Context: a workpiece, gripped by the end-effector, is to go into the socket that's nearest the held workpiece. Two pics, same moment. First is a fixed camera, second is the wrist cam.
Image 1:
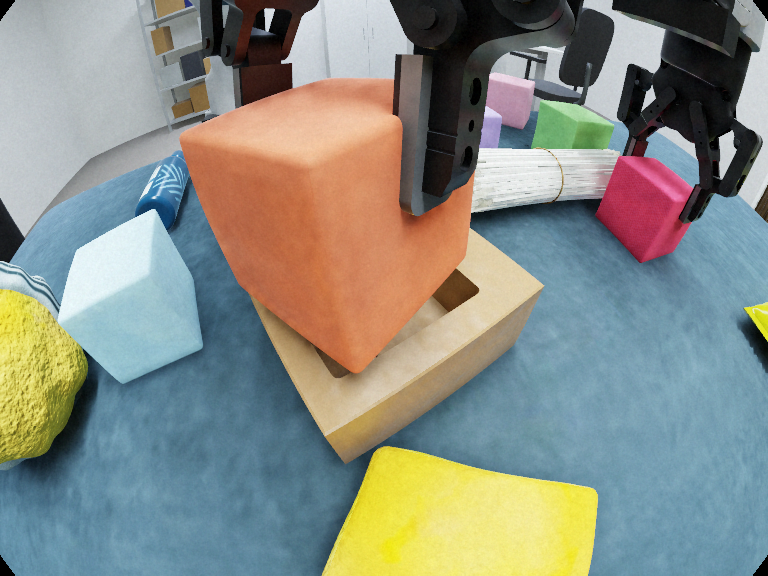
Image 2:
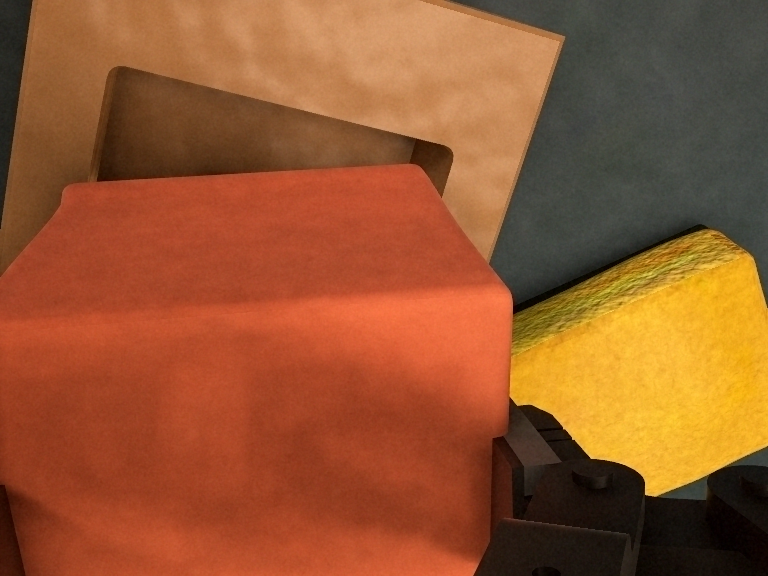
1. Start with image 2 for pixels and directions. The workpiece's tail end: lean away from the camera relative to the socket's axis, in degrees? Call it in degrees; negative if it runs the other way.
-1
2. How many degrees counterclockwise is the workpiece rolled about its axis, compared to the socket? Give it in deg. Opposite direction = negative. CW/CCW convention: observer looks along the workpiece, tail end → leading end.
17
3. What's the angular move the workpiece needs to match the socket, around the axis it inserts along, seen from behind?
17 degrees clockwise
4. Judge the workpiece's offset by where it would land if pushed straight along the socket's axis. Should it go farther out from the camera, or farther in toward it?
Farther in toward the camera, 9.5 mm.
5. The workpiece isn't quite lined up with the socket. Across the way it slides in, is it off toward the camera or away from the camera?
away
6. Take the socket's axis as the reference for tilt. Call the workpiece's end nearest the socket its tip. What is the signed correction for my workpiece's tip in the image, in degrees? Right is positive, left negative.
-3°
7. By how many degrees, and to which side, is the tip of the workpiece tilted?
3° to the right
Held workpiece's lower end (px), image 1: [350, 271]
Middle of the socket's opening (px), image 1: [366, 276]
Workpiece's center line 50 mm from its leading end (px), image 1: [331, 157]
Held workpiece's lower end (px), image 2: [260, 331]
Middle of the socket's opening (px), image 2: [252, 271]
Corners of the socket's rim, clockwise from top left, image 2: [106, 61], [458, 148], [368, 437], [50, 391]
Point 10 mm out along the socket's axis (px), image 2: [254, 288]
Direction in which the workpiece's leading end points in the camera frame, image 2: [-0.13, -0.37, 0.92]
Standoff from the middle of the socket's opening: 11.1 mm
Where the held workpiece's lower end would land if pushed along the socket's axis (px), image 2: [257, 310]
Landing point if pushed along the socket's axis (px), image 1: [353, 289]
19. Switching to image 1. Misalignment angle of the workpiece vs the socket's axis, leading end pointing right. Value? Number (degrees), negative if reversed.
2
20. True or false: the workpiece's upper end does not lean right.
true
